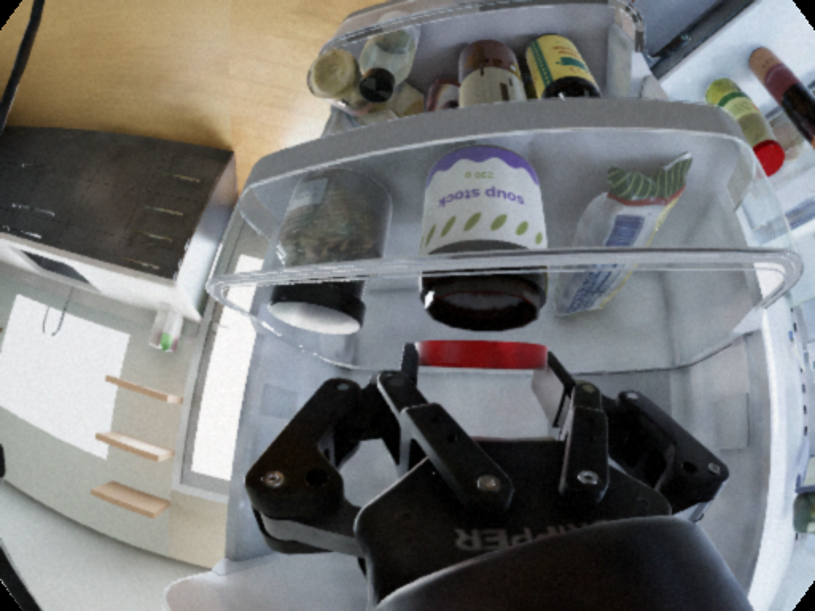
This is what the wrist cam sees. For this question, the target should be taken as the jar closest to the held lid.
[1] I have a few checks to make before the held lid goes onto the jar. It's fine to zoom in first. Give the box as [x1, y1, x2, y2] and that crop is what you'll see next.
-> [380, 230, 570, 420]
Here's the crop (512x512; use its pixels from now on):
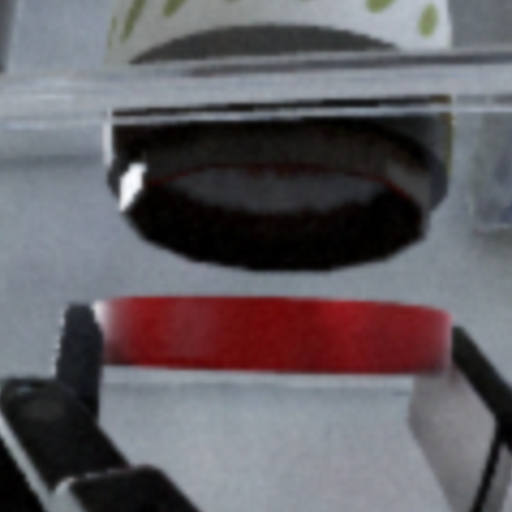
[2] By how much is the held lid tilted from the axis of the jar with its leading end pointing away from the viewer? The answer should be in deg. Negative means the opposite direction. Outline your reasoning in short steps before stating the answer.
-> If it were straight, the held lid would be seen about 75° from end-on
It's seen about 86° from end-on
Its back end leans 86 - 75 = 11° away from the viewer, so its leading end points toward the viewer
Final answer: -11
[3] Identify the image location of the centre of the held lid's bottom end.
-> (272, 311)
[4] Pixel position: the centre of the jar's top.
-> (276, 227)
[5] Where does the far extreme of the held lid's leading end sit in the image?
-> (271, 321)
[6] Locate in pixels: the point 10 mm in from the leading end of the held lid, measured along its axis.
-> (270, 367)
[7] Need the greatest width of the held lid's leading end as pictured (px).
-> 359
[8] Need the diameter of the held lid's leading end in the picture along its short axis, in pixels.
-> 26
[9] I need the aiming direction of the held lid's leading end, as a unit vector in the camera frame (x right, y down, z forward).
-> [0.06, -0.98, 0.18]
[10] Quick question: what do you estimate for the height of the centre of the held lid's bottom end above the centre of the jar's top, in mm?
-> 15.8
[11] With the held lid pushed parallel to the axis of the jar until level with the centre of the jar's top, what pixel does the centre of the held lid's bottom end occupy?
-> (277, 228)
